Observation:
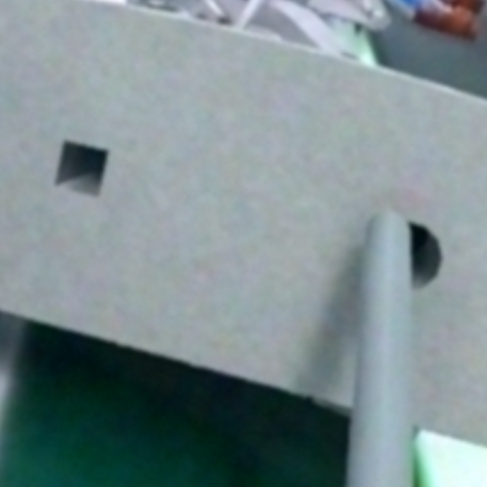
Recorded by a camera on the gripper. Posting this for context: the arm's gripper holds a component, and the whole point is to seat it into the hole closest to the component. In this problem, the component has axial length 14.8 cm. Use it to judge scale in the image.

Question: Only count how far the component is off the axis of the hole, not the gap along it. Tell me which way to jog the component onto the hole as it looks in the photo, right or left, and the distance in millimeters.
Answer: Right, 3 millimeters
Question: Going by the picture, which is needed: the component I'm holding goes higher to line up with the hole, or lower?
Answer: lower
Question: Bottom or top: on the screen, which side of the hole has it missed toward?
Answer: top
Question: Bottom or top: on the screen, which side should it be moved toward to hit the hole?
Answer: bottom
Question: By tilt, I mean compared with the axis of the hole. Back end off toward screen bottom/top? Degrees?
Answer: Toward screen bottom, 17.1°
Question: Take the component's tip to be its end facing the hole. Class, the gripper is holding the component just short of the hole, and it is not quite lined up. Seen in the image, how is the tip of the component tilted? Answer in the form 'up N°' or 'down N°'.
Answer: up 17.1°
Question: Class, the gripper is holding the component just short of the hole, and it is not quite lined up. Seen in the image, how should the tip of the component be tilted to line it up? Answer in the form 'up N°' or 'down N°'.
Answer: down 17.1°
